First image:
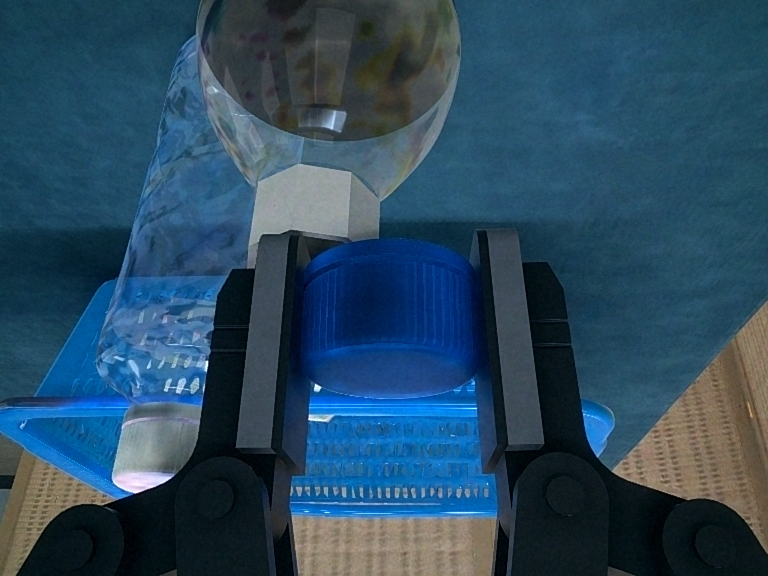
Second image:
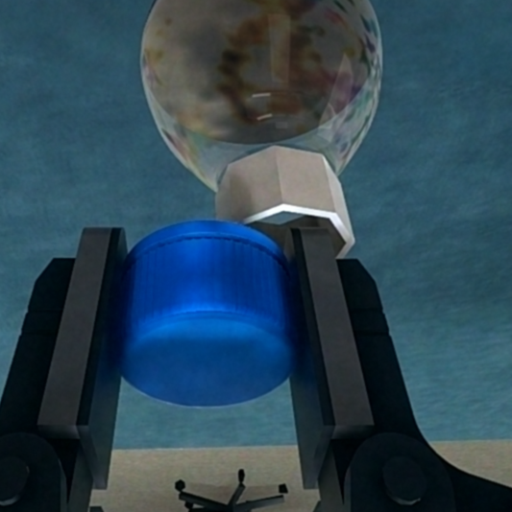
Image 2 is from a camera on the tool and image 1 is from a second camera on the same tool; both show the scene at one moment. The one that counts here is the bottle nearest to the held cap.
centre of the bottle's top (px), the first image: [311, 268]
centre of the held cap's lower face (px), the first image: [389, 280]
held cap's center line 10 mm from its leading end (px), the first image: [389, 332]
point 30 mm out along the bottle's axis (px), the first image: [297, 424]
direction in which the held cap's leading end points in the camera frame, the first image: [0.01, -0.90, 0.43]
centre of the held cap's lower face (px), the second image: [205, 277]
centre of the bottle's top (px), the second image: [285, 248]
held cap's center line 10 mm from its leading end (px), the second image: [206, 324]
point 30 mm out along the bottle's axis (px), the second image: [308, 412]
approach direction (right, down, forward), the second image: [-0.02, -0.72, 0.69]
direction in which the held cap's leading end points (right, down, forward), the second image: [-0.02, -0.66, 0.75]
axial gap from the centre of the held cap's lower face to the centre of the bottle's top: 4.2 mm
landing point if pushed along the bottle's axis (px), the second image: [205, 258]
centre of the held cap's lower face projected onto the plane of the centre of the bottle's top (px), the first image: [390, 260]
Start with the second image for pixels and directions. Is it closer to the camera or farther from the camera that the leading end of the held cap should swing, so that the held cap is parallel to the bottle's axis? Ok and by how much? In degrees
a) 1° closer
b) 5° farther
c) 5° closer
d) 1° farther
c
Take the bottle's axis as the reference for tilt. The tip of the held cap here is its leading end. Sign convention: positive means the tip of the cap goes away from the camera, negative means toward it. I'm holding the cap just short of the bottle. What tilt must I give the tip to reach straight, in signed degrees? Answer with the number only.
-5
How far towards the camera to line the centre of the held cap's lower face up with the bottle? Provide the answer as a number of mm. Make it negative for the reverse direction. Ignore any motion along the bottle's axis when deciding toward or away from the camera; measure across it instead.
1.3
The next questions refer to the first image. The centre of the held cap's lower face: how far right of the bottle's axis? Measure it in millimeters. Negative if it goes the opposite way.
14.4
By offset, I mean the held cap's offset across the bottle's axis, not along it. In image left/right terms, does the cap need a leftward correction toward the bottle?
Yes
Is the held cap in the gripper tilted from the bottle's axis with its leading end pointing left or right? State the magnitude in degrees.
1° left
